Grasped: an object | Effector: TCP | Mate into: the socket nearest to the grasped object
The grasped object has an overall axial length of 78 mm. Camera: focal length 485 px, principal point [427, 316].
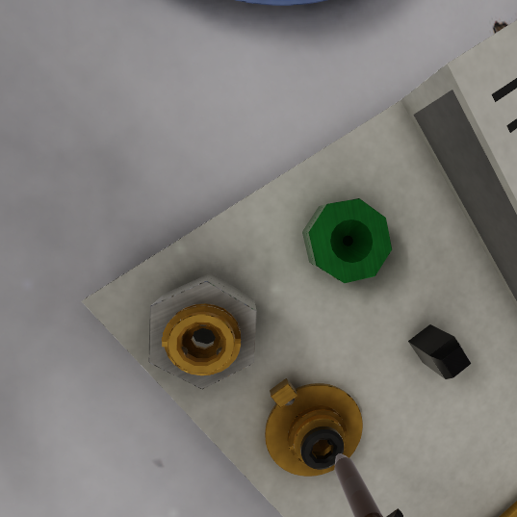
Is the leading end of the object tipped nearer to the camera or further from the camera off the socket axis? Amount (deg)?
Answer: 5 degrees further
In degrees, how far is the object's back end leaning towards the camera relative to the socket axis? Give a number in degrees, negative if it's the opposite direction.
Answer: 5
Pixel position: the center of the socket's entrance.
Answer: [323, 450]
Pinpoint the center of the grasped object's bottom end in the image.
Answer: [339, 457]
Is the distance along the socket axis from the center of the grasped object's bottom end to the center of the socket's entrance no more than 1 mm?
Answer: No
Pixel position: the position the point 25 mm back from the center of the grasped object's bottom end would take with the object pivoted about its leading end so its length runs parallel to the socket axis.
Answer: [353, 487]
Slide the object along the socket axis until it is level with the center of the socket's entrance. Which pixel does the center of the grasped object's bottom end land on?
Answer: [335, 448]
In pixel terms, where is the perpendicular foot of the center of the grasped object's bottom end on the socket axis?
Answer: [327, 460]
